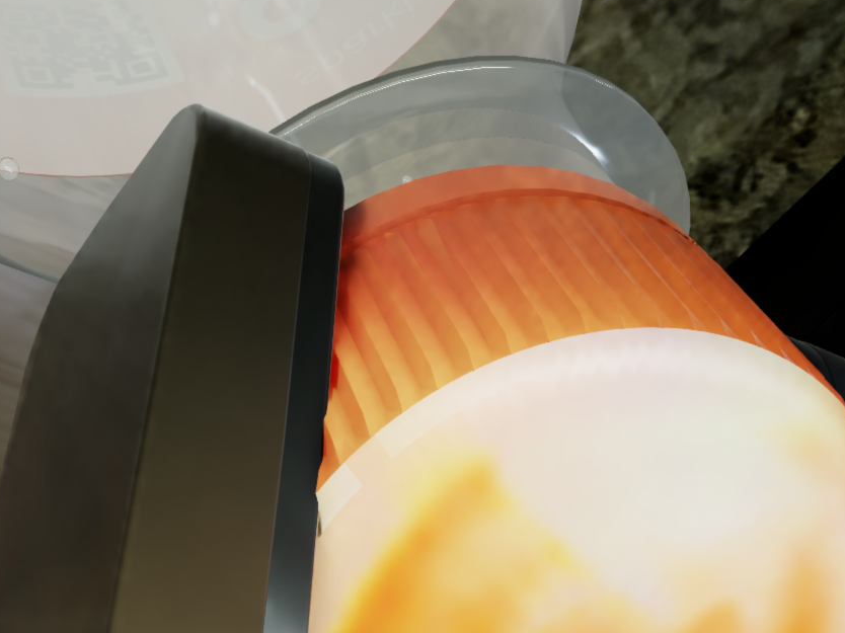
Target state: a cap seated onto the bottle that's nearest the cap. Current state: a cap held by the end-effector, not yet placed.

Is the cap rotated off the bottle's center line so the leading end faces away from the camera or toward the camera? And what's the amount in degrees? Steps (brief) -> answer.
If it were straight, the cap would be seen about 55° from end-on
It's seen about 36° from end-on
Its rear end leans 55 - 36 = 19° toward the camera, so its leading end points away from the camera
Final answer: away, 19°
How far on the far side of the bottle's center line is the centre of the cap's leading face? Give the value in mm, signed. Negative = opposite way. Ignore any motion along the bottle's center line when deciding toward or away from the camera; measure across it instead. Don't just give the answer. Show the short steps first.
Leading end at [476, 439], bottle at [430, 323]
Gap along the axis ≈ 8.5 mm
Pushed straight on, it lands at [413, 324]
Its miss has a component of 7.7 px toward the camera
Scale that way ≈ 11.81 px/mm
Offset = 7.7 / 11.81 = 0.7 mm
Final answer: -0.7
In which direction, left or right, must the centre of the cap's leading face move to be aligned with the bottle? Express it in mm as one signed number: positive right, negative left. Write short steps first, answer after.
Leading end at [476, 439], bottle at [430, 323]
Gap along the axis ≈ 8.5 mm
Pushed straight on, it lands at [413, 324]
Its miss has a component of 14.7 px left
Scale that way ≈ 18.59 px/mm
Offset = 14.7 / 18.59 = 0.8 mm
Final answer: +0.8
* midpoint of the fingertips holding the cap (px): [482, 318]
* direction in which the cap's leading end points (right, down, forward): [-0.32, -0.35, 0.88]
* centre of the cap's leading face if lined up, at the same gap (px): [493, 437]
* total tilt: 19°
